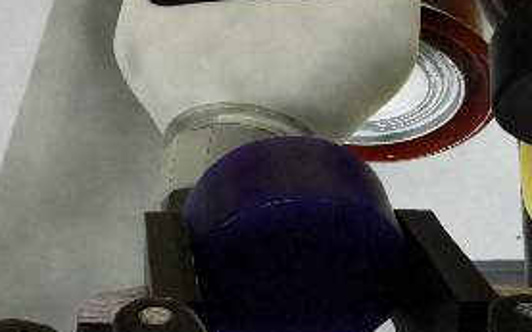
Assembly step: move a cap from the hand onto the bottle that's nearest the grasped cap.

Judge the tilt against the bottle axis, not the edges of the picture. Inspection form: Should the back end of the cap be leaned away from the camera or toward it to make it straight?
The back end should be leaned 24.3° away from the camera.

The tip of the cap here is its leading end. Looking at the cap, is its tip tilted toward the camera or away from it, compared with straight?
away

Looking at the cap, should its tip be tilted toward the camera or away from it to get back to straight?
toward

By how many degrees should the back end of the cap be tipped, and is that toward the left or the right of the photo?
12.4°, toward the left.

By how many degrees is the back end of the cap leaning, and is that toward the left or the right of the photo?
12.4°, toward the right.

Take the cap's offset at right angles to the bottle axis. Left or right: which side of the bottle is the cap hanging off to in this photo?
right

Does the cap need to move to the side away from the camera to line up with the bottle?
Yes
